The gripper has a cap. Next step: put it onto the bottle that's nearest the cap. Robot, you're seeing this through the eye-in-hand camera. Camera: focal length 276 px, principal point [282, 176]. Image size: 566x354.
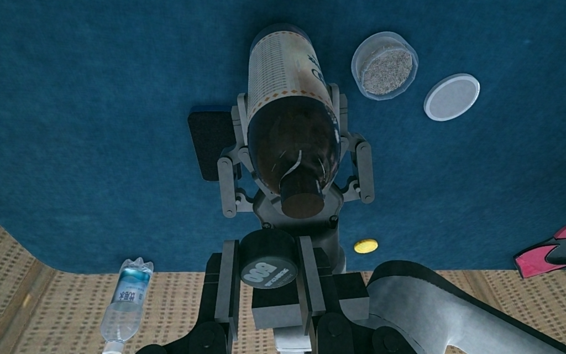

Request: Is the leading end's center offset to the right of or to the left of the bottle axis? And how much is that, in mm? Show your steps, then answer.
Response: Leading end at [267, 246], bottle at [302, 206]
Gap along the axis ≈ 21.5 mm
Pushed straight on, it lands at [266, 211]
Its miss has a component of 36.8 px to the left
Scale that way ≈ 1.79 px/mm
Offset = 36.8 / 1.79 = 20.6 mm
Final answer: Left, 20.6 mm
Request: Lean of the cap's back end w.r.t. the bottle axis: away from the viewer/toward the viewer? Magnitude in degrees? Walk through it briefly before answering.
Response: If it were straight, the cap would be seen about 61° from end-on
It's seen about 54° from end-on
Its back end leans 61 - 54 = 7° toward the viewer, so its leading end points away from the viewer
Final answer: Toward, 7°
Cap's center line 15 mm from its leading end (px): [268, 273]
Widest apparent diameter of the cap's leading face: 55 px
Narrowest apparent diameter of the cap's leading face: 33 px
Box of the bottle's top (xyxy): [281, 193, 324, 219]
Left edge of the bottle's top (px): [281, 208]
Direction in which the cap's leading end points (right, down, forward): [-0.08, -0.64, 0.76]
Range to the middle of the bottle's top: 15.5 cm
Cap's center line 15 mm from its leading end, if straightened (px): [268, 274]
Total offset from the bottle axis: 20.6 mm
